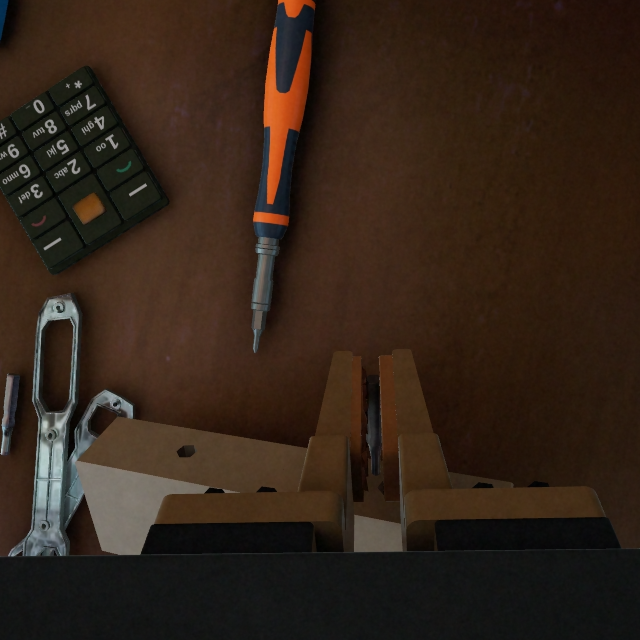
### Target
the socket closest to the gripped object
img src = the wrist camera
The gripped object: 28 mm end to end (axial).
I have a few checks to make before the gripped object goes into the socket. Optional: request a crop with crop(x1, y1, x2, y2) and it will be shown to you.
crop(310, 340, 490, 520)
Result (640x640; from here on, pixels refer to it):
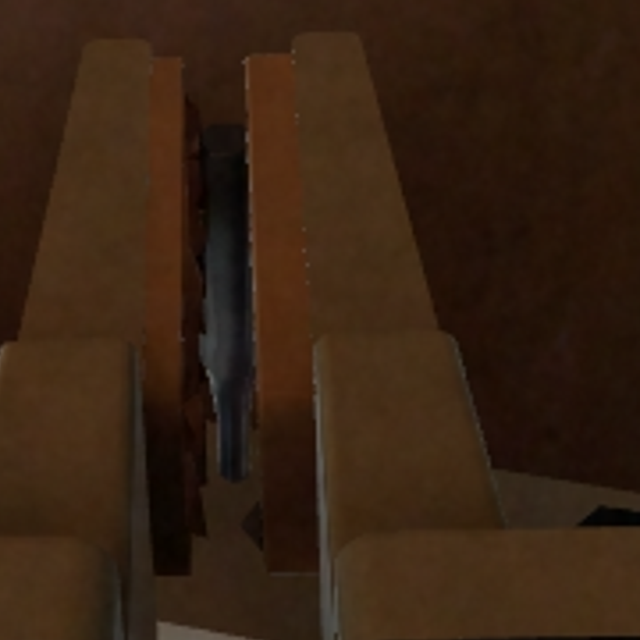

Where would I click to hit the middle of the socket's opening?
x=280, y=524

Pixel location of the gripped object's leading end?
x=234, y=475

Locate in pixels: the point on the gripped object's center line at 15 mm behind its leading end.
x=230, y=301

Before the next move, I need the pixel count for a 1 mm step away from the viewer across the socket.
10.1

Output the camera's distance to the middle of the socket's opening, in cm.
17.8 cm

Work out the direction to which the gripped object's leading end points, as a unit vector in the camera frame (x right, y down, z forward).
[0.06, 0.88, 0.48]

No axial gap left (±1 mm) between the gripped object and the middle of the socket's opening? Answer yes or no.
No

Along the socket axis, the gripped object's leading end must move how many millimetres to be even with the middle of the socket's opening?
3 mm

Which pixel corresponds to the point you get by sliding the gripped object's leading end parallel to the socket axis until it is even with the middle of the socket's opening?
x=236, y=506

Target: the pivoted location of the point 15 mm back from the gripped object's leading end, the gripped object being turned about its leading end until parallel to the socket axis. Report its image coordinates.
x=228, y=302

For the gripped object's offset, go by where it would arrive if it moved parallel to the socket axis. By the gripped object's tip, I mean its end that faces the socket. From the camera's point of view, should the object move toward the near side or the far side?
Toward the near side.

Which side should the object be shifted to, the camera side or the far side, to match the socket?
The camera side, 2 mm.
